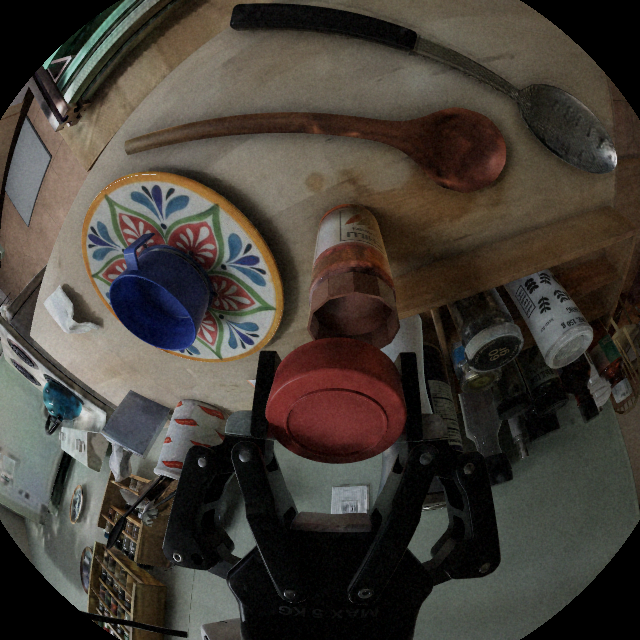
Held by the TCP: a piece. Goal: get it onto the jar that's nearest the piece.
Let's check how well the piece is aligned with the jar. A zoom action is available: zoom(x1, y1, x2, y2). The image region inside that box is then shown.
zoom(220, 240, 480, 500)
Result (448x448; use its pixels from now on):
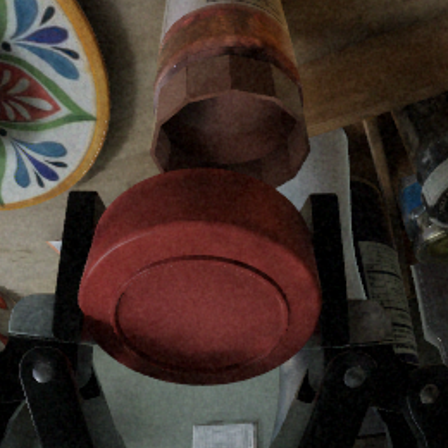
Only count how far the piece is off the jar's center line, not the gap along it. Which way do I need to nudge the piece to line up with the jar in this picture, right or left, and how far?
Right, 8 mm
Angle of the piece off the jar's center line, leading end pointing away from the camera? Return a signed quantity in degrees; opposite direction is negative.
20
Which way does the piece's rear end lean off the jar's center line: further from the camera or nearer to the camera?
Nearer
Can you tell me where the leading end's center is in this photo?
[202, 263]
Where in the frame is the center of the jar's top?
[230, 152]
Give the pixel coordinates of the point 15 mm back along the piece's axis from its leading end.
[200, 306]
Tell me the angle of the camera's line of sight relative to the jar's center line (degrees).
47
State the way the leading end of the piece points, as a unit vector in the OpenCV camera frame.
[0.08, -0.43, 0.90]
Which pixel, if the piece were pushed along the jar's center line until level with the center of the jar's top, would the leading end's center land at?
[203, 152]
